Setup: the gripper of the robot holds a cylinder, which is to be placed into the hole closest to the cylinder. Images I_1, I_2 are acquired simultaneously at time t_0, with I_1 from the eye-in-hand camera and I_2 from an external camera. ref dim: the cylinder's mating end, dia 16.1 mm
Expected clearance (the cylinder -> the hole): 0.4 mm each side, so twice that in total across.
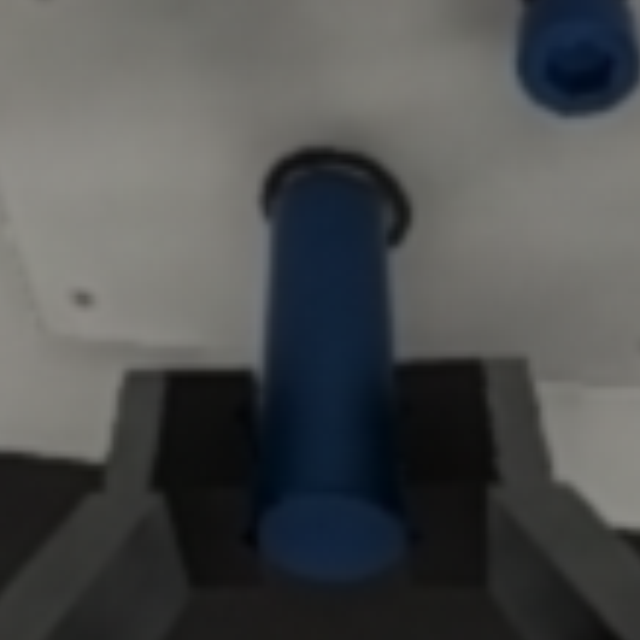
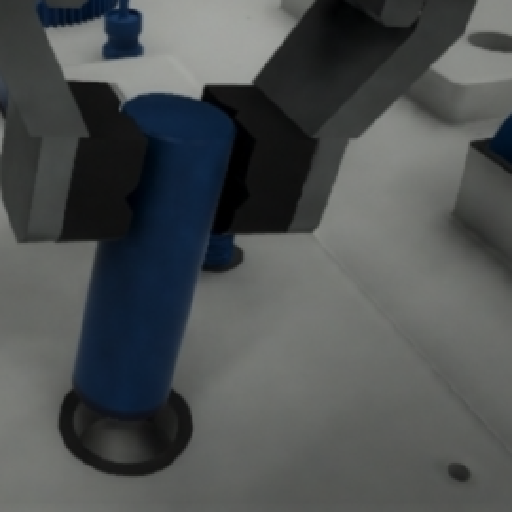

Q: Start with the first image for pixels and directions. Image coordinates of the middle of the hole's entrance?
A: (335, 208)
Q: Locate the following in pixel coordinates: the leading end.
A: (328, 211)
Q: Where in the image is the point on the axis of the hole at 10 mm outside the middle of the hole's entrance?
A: (324, 256)
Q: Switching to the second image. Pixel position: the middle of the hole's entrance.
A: (125, 420)
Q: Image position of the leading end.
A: (119, 387)
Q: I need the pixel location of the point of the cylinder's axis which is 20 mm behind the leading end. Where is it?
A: (140, 288)
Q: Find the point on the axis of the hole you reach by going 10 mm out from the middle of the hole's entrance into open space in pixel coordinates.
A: (126, 374)
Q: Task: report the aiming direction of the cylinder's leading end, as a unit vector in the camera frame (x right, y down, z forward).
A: [-0.14, 0.89, 0.43]
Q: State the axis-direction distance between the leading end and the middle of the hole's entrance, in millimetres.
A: 4.3
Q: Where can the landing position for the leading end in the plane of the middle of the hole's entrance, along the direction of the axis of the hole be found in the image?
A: (119, 406)
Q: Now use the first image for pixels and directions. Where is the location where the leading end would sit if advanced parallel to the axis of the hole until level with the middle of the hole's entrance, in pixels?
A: (333, 191)
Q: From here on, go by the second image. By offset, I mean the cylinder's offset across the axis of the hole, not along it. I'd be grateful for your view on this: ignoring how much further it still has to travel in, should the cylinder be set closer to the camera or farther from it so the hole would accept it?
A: closer
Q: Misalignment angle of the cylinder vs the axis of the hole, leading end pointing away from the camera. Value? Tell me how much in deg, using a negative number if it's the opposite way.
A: -3
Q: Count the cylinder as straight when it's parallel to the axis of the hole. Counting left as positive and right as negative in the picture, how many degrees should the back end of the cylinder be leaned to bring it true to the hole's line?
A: 9°
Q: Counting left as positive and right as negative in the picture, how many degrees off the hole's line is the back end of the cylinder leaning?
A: -9°
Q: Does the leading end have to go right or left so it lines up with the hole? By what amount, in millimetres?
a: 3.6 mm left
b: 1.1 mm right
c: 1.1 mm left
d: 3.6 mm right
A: b
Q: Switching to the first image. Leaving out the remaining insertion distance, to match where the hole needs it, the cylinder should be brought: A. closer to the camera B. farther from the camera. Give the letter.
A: B
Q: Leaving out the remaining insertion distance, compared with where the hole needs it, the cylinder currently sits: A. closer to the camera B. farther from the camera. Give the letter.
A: A
